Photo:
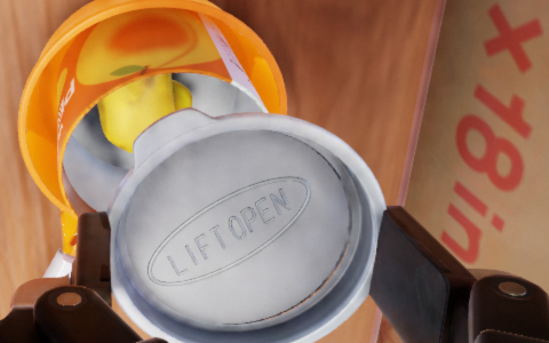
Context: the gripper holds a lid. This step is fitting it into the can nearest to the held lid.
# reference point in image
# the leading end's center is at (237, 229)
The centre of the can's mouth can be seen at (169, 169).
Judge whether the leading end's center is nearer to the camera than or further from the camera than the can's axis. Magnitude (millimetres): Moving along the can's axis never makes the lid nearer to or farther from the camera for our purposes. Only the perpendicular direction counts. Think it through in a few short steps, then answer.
Leading end at (237, 229), can at (169, 169)
Gap along the axis ≈ 34.8 mm
Pushed straight in, it lands at (209, 154)
Its miss has a component of 2.1 px nearer to the camera
Scale that way ≈ 2.88 px/mm
Offset = 2.1 / 2.88 = 0.7 mm
Answer: 0.7 mm nearer

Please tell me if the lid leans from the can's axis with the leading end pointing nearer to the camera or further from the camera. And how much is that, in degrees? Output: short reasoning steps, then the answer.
If it were straight, the lid would be seen about 41° from end-on
It's seen about 32° from end-on
Its tail end leans 41 - 32 = 9° nearer to the camera, so its leading end points further from the camera
Answer: 9° further

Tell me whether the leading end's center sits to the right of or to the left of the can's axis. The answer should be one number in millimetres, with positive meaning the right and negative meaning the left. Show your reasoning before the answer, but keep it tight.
Leading end at (237, 229), can at (169, 169)
Gap along the axis ≈ 34.8 mm
Pushed straight in, it lands at (209, 154)
Its miss has a component of 42.0 px to the right
Scale that way ≈ 3.5 px/mm
Offset = 42.0 / 3.5 = 12.0 mm
Answer: 12.0

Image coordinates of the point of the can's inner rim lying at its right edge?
(274, 136)

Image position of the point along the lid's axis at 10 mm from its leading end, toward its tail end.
(244, 251)

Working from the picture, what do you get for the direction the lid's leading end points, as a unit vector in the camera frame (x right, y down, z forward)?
[-0.01, -0.40, 0.92]

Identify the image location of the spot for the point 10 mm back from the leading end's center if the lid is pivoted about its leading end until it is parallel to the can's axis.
(246, 256)

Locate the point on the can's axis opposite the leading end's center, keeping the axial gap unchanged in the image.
(190, 246)
